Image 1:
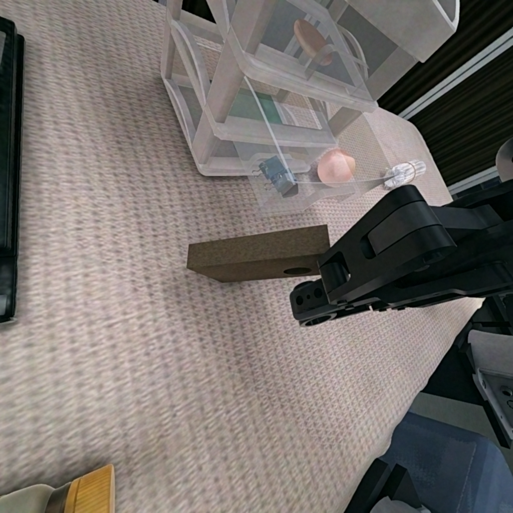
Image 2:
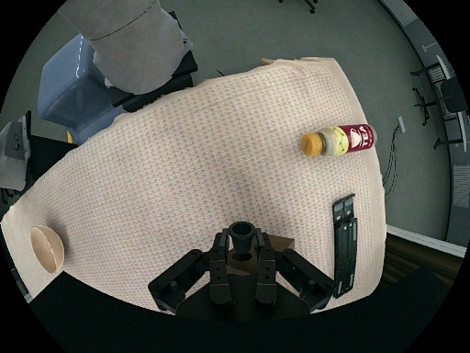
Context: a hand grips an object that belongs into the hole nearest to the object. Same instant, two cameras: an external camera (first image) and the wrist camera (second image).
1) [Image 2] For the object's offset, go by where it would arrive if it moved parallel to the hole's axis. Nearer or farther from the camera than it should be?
nearer
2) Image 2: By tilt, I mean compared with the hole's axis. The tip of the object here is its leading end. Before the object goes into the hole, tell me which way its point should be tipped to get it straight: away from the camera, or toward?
Toward
